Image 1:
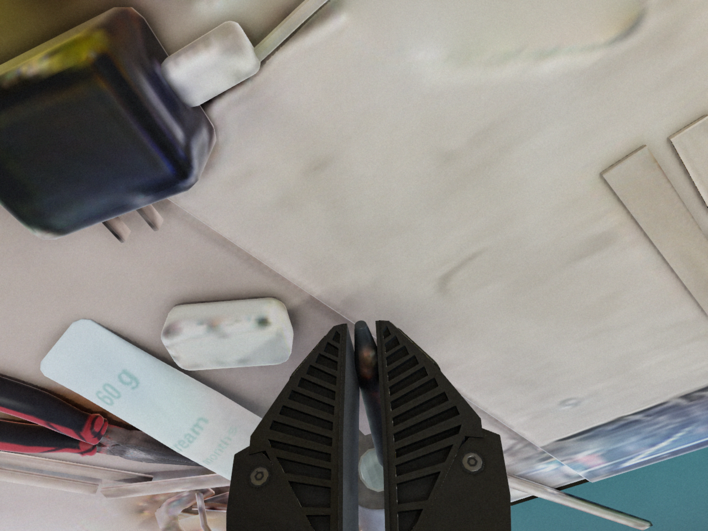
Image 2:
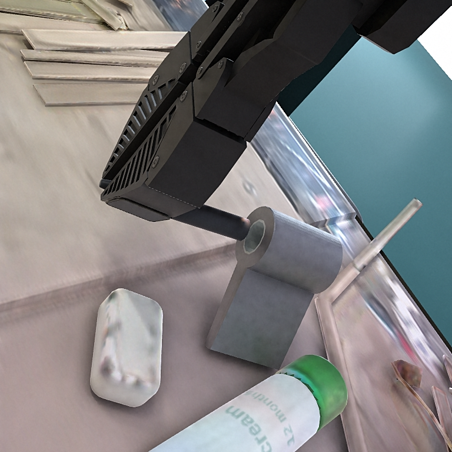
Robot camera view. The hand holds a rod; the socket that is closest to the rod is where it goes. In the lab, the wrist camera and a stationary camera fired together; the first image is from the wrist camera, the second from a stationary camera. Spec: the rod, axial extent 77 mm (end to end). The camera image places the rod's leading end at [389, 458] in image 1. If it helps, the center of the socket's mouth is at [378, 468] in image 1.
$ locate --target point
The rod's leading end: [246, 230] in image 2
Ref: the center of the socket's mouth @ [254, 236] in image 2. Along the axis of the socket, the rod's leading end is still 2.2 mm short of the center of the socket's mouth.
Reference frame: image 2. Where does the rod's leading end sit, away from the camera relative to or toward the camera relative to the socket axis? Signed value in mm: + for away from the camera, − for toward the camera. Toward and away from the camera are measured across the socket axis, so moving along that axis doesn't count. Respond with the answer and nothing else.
5.8
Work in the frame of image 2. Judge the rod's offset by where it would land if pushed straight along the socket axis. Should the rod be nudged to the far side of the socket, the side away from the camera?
No
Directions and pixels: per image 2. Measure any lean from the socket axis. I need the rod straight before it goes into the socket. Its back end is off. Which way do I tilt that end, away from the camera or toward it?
Toward the camera.
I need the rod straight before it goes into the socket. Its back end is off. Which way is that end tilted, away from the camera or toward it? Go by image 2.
Away from the camera.
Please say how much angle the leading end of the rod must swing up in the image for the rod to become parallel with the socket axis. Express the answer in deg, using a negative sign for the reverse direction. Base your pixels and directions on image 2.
-4
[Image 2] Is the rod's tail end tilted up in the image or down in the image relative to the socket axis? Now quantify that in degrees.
down, 4°
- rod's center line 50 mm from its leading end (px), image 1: [372, 379]
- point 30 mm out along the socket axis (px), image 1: [366, 432]
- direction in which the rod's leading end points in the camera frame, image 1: [0.16, 0.79, 0.60]
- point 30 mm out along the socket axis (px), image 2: [202, 216]
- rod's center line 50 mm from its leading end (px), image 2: [154, 200]
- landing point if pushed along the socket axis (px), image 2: [249, 232]
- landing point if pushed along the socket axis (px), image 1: [390, 460]
